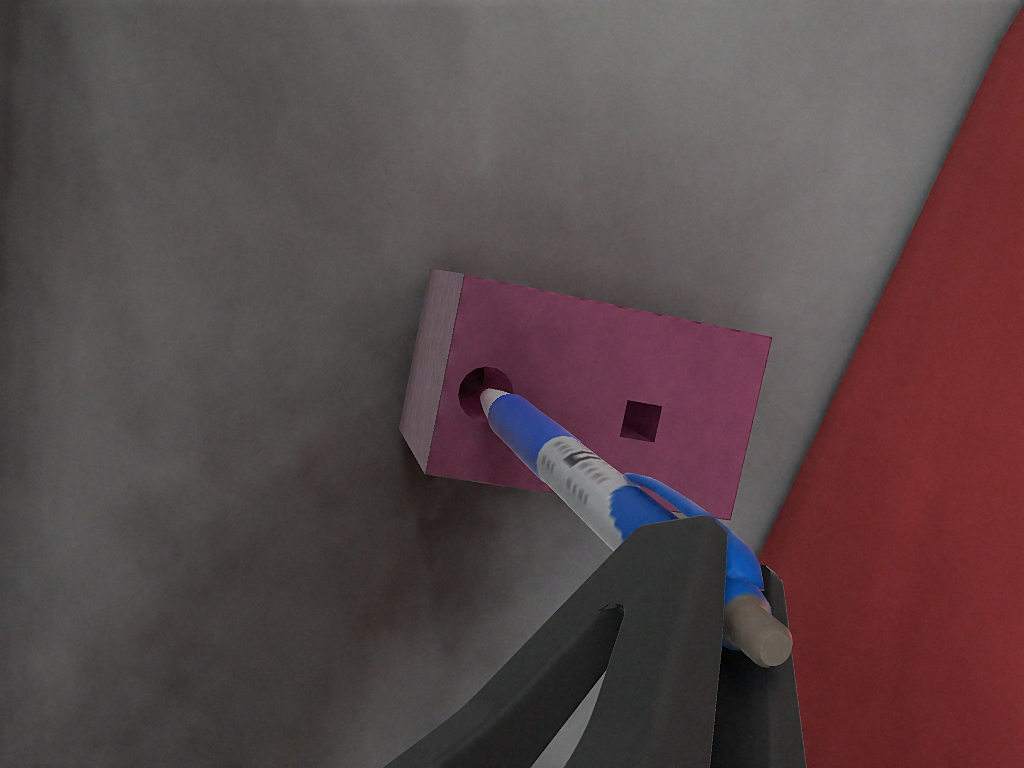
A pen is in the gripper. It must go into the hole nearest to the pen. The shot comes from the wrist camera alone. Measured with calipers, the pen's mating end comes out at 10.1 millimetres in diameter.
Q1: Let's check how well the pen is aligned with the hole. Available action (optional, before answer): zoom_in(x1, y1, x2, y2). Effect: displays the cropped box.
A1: zoom_in(430, 330, 540, 440)
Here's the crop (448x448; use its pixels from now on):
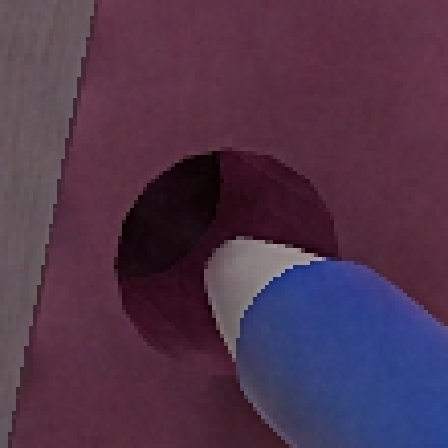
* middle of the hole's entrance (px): (227, 262)
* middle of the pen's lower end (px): (238, 273)
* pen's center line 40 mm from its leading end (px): (418, 427)
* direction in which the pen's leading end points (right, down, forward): [-0.25, -0.18, 0.95]
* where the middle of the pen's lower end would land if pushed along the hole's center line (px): (227, 264)
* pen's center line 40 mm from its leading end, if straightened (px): (393, 394)
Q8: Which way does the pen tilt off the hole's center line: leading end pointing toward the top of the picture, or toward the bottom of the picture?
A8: up
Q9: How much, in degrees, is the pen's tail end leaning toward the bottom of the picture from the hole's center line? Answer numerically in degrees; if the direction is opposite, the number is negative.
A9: 3
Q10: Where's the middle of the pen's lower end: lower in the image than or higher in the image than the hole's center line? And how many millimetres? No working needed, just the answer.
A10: lower, 0.1 mm
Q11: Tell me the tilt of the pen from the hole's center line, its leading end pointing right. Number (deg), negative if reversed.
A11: -2
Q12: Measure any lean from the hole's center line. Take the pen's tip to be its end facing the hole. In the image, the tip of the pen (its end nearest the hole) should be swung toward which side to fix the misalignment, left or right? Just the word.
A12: right
